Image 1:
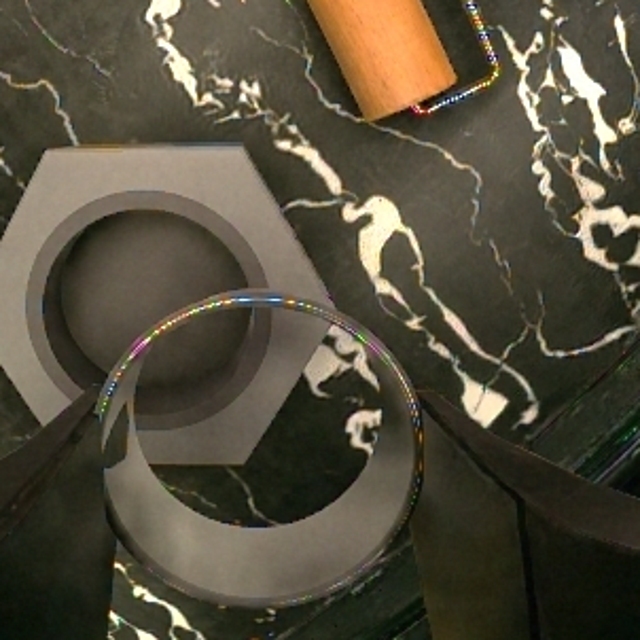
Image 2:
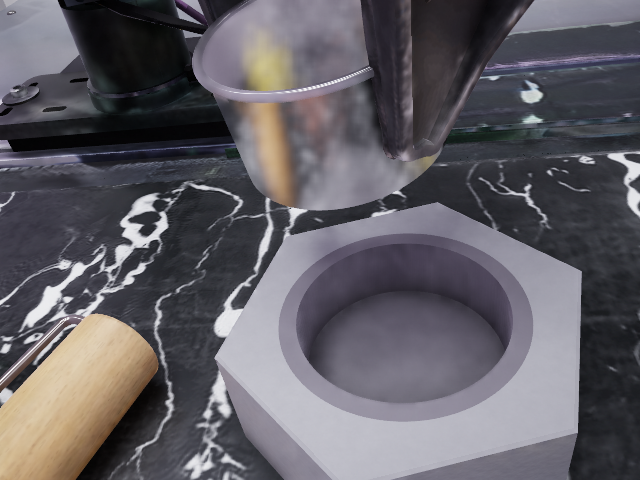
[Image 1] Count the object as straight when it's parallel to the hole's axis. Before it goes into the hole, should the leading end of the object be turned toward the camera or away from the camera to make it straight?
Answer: toward
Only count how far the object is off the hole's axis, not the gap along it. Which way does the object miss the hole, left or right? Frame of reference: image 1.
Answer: right
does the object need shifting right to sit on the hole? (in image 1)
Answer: no
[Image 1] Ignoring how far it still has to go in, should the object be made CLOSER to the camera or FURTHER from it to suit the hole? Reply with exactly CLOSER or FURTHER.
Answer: CLOSER
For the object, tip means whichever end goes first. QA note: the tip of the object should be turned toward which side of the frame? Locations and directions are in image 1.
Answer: Left
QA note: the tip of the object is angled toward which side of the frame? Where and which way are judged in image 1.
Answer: Right
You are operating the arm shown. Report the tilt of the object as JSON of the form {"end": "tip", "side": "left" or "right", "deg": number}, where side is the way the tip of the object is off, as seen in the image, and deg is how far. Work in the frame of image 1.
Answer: {"end": "tip", "side": "right", "deg": 3}
